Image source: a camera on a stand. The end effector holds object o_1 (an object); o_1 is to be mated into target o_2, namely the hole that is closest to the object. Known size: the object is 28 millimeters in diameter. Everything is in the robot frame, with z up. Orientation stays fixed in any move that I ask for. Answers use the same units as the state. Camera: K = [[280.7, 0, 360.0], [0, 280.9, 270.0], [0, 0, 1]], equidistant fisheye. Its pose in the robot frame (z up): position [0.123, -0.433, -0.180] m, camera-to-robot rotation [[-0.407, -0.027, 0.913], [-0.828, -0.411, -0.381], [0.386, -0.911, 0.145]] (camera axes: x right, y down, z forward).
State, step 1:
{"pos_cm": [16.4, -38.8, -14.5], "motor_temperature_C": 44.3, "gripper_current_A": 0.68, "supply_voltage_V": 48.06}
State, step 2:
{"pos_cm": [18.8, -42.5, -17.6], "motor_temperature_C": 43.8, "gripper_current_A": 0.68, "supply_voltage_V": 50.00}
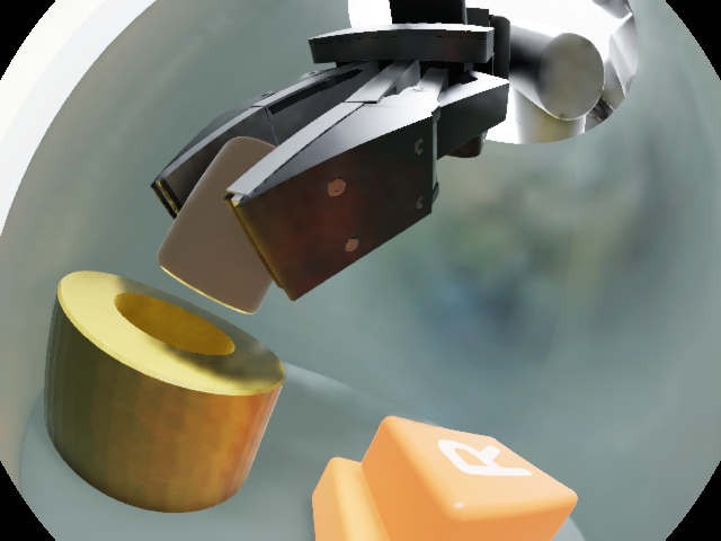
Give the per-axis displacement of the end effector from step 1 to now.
[2.4, -3.7, -3.1]
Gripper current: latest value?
0.68 A
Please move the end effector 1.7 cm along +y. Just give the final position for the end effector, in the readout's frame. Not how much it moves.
[18.8, -40.8, -17.6]
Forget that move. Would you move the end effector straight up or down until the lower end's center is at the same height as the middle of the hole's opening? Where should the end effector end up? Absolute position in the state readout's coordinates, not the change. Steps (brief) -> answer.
Now at [18.8, -42.5, -17.6]
Move by [0.0, 0.0, -0.8]
x: 18.8 + 0.0 = 18.8
y: -42.5 + 0.0 = -42.5
z: -17.6 - 0.8 = -18.4
So: [18.8, -42.5, -18.4]
